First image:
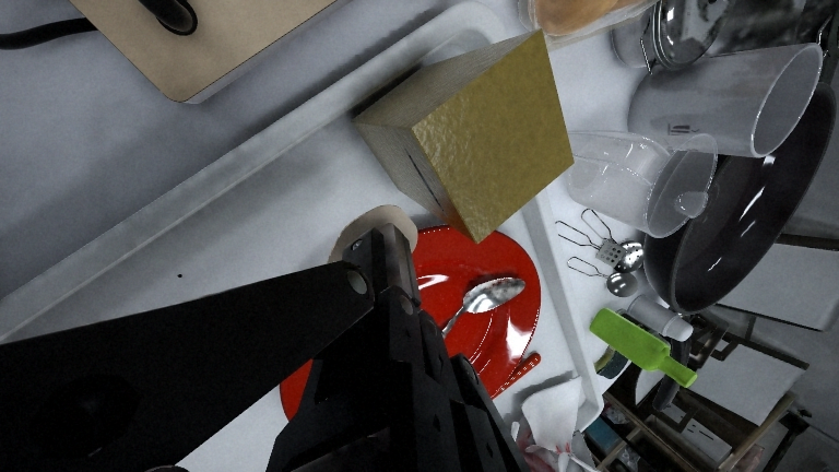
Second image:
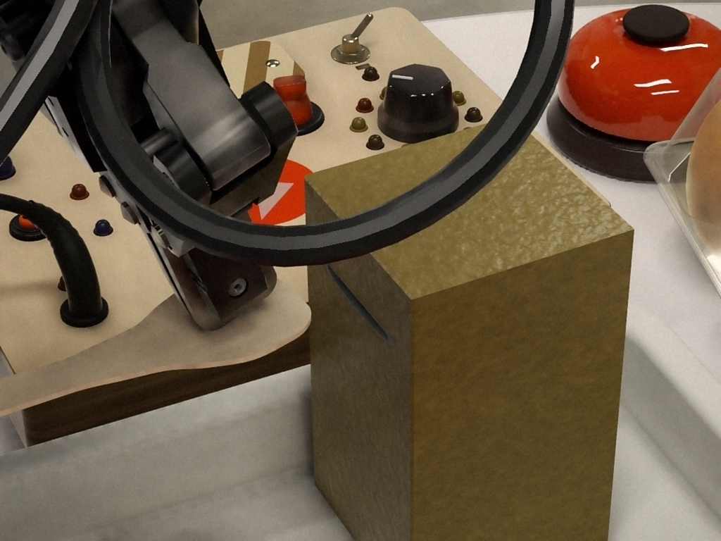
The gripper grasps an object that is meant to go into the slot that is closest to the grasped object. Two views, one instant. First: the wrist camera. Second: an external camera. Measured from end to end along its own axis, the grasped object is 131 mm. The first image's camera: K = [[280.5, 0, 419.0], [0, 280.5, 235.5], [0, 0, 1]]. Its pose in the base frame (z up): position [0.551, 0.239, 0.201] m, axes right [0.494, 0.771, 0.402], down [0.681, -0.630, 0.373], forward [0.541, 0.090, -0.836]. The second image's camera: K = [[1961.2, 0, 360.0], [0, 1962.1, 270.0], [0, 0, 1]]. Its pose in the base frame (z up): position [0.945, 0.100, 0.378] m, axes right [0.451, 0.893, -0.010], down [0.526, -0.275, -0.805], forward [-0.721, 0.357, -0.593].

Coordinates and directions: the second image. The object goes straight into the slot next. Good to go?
No. Swing the object's tail end 4° farther from the camera, pivoting on its leading end. Move the object 5.7 mm down in the image and 7.3 mm farther from the camera. Then guide it straight in.
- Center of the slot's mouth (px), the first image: [426, 185]
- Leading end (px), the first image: [408, 217]
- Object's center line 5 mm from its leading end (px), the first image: [399, 225]
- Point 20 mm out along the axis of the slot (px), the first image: [392, 212]
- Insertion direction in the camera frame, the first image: [0.77, -0.63, 0.09]
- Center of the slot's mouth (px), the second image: [357, 304]
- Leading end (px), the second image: [299, 297]
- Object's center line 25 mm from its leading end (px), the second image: [204, 328]
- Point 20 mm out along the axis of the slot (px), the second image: [282, 328]
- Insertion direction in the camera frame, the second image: [0.89, -0.27, 0.36]
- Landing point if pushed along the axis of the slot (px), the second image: [360, 278]
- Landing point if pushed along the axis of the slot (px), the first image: [438, 193]
